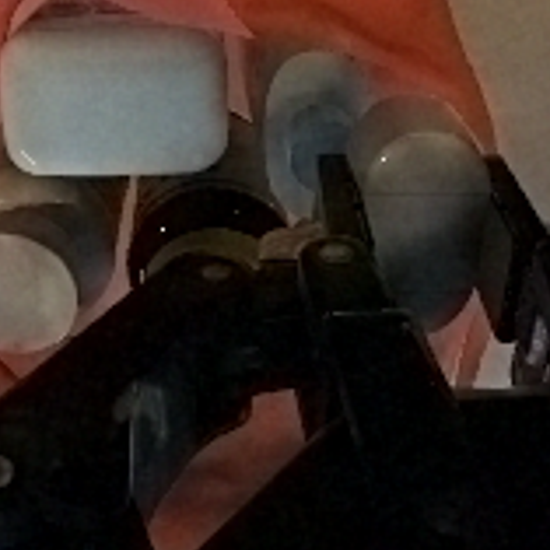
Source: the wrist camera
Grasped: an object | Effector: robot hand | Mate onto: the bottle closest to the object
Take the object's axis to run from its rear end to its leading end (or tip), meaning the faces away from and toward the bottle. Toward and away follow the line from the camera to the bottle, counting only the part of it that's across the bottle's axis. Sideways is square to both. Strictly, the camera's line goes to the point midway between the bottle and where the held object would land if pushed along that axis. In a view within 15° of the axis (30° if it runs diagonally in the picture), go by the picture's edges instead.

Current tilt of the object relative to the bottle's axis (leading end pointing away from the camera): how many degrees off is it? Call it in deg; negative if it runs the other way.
-1
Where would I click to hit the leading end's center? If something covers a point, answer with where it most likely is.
[403, 195]
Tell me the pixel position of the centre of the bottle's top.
[328, 158]
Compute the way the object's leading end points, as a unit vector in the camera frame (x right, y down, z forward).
[0.03, -0.34, 0.94]
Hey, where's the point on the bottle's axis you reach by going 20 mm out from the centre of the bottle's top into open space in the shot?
[343, 192]
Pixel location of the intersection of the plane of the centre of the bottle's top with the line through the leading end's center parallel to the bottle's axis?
[378, 153]
